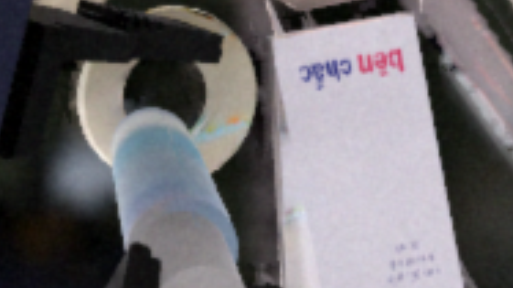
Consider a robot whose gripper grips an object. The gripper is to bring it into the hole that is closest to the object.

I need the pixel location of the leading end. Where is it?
(151, 147)
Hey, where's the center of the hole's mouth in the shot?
(172, 96)
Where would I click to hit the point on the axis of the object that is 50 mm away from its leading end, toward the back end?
(174, 224)
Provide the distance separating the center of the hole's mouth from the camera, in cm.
22.3 cm
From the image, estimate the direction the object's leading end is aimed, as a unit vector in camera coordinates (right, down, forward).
[-0.16, -0.28, 0.94]
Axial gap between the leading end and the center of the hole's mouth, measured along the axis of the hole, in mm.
Hard to tell from nearly end-on: roughly 0 to 14 mm. A look from the side would settle it.
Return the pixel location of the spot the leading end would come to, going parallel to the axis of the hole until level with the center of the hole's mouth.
(147, 145)
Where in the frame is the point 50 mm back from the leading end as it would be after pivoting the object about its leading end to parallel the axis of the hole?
(197, 167)
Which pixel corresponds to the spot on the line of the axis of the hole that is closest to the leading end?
(177, 96)
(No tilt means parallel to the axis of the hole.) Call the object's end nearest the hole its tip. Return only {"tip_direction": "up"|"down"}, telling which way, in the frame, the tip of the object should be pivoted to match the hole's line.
{"tip_direction": "down"}
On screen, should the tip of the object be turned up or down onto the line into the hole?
down
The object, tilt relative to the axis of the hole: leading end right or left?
Right
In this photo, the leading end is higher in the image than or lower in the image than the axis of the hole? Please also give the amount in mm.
Lower, 13.0 mm
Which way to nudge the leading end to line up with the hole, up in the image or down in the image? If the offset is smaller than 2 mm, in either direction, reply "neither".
Up
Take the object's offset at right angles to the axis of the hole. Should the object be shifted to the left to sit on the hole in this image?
No
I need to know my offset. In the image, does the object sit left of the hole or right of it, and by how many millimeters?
Left of it, 7.0 mm
